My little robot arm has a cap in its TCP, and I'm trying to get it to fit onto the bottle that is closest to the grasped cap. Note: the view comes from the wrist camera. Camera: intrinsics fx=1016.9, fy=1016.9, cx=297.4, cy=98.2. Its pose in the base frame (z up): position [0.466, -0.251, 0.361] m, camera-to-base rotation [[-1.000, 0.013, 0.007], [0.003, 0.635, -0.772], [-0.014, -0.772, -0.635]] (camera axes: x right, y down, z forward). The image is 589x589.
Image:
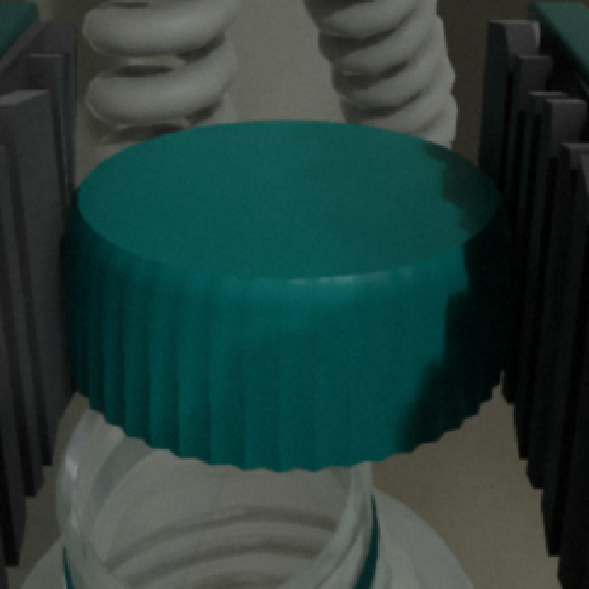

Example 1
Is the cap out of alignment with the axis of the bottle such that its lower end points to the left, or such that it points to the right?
Left
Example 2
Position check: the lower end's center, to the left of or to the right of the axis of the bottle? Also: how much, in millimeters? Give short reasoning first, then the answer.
Lower end at (287, 334), bottle at (213, 463)
Gap along the axis ≈ 20.4 mm
Pushed straight on, it lands at (292, 481)
Its miss has a component of 76.8 px to the right
Scale that way ≈ 11.42 px/mm
Offset = 76.8 / 11.42 = 6.7 mm
=> 6.7 mm right
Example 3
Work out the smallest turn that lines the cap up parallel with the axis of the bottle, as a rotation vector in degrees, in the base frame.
[-22, 1, 0]
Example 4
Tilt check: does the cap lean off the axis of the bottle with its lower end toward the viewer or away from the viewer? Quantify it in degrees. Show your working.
If it were straight, the cap would be seen about 38° from end-on
It's seen about 60° from end-on
Its rear end leans 60 - 38 = 22° away from the viewer, so its lower end points toward the viewer
=> 22° toward
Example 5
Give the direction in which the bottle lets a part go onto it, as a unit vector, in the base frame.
[0.00, 0.00, -1.00]
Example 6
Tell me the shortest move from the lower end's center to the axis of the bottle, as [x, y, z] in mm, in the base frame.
[6.9, -1.7, 0.0]
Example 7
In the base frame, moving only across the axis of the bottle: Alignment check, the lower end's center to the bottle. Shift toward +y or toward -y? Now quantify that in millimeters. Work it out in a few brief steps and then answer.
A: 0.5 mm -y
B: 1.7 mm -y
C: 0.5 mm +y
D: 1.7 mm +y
Move to the right ≈ -6.7 mm, along [-0.99, -0.10, 0.00]
Move away from the viewer ≈ 2.4 mm, along [0.10, -0.99, 0.00]
y: -6.7 × -0.1 + 2.4 × -0.99 = -1.7 mm
=> B
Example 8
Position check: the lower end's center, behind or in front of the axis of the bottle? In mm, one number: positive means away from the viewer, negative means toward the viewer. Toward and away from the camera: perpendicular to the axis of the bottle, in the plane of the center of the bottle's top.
-2.4
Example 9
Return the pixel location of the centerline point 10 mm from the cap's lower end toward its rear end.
(287, 210)
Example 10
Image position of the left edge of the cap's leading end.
(69, 343)
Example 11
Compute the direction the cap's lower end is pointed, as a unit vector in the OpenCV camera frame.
[-0.01, 0.96, 0.29]
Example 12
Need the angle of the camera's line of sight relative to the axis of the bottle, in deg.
31
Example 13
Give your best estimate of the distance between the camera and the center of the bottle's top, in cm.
9.6 cm
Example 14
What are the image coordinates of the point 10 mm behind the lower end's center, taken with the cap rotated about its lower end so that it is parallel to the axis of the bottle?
(284, 242)
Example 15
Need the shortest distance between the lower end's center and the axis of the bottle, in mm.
7.1
